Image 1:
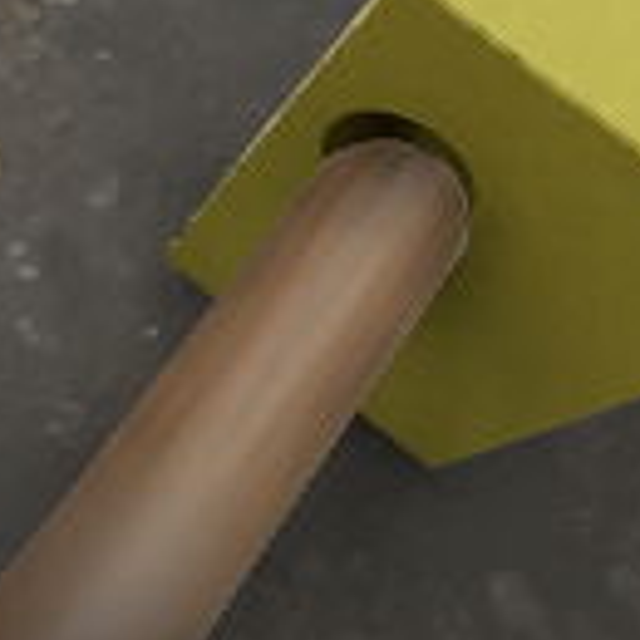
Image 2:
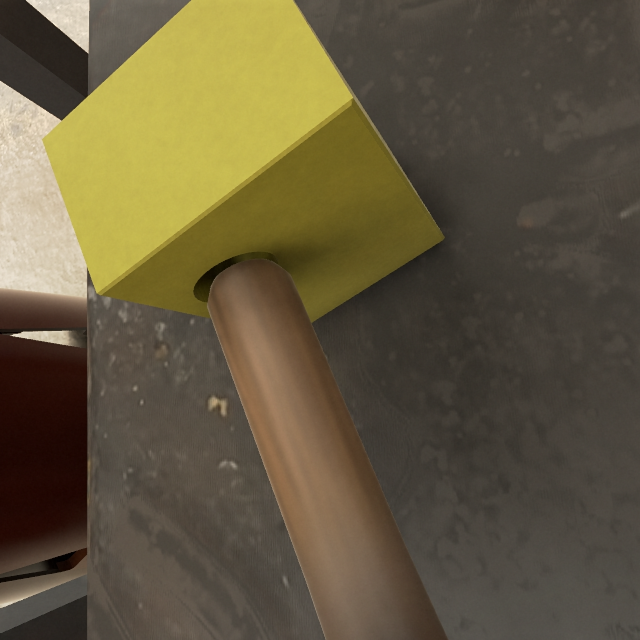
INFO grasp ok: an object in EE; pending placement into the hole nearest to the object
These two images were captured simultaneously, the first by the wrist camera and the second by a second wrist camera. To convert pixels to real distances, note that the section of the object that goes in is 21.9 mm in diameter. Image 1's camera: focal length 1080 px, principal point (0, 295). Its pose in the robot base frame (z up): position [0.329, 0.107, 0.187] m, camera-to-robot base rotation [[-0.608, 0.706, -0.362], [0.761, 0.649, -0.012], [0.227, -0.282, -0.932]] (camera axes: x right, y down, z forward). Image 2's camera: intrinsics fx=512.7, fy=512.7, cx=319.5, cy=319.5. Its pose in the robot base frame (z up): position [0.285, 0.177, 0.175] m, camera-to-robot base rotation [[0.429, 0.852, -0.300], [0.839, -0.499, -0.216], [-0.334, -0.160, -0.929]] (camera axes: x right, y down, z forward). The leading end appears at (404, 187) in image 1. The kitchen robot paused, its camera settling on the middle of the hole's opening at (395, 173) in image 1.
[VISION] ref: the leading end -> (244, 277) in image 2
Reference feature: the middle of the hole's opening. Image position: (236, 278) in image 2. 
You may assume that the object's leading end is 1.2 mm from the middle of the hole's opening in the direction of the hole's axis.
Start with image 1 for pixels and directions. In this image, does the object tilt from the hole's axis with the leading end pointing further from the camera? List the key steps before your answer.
Leading end at (404, 187)
50 mm back along its center line: (217, 446)
If it were straight, that would be at (211, 461)
The difference has a component of 13.2 px nearer to the camera
At about 3.05 px/mm, that's 13.2 / 3.05 = 4.3 mm
Its tail end leans asin(4.3 / 50) = 5° that way, so its leading end points further from the camera
Answer: yes
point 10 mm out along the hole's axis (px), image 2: (252, 312)
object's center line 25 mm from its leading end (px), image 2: (278, 366)
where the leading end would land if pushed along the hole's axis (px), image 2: (242, 273)
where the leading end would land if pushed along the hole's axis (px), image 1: (409, 182)
